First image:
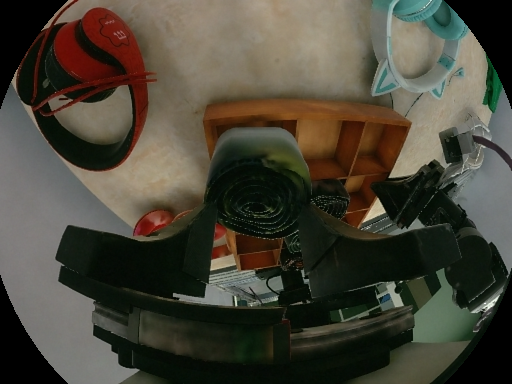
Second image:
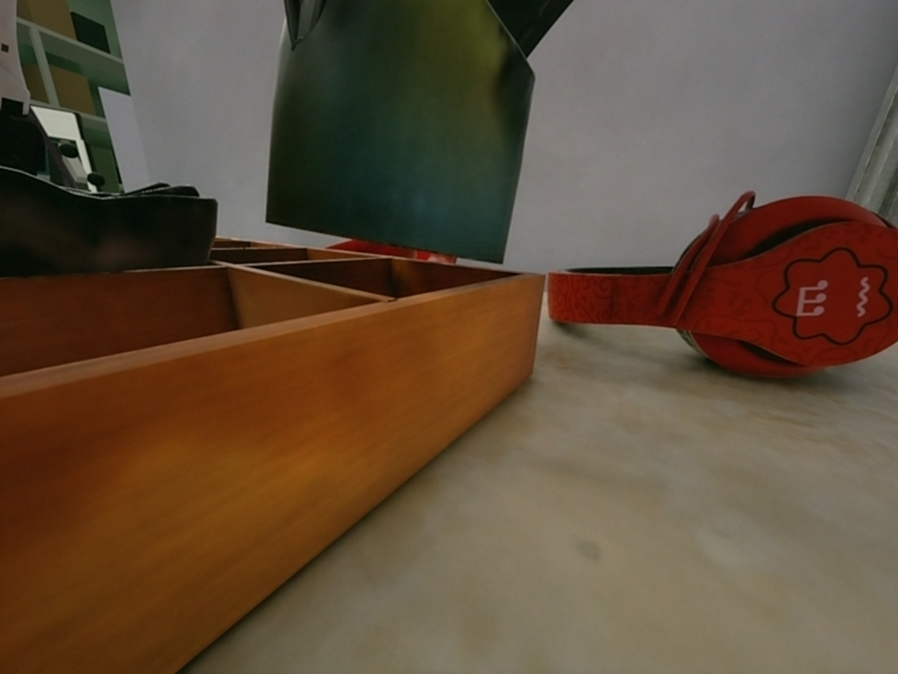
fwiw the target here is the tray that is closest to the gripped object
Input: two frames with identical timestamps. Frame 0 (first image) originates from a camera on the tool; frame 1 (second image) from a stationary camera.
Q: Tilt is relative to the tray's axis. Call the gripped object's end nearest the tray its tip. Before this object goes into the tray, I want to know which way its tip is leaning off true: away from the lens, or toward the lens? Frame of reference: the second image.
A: Toward the lens

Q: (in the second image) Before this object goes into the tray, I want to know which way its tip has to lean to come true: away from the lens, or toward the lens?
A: Away from the lens
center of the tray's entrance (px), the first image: (256, 157)
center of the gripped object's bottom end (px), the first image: (256, 163)
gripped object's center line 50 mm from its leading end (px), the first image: (256, 198)
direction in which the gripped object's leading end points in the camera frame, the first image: [0.01, -0.68, 0.74]
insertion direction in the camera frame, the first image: [-0.15, -0.70, 0.70]
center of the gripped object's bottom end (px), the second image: (392, 247)
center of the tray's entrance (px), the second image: (391, 270)
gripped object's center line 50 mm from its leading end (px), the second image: (410, 108)
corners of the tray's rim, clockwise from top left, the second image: (237, 266), (391, 257), (525, 273), (391, 299)
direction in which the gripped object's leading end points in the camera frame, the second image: [-0.17, 0.96, 0.21]
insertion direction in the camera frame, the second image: [-0.05, 0.95, 0.31]
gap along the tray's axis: 9.0 mm
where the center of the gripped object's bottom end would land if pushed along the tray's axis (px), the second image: (392, 270)
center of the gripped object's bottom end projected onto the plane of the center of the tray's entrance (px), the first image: (255, 158)

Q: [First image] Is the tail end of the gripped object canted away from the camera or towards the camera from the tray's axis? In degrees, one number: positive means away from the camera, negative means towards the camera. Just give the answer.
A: -4
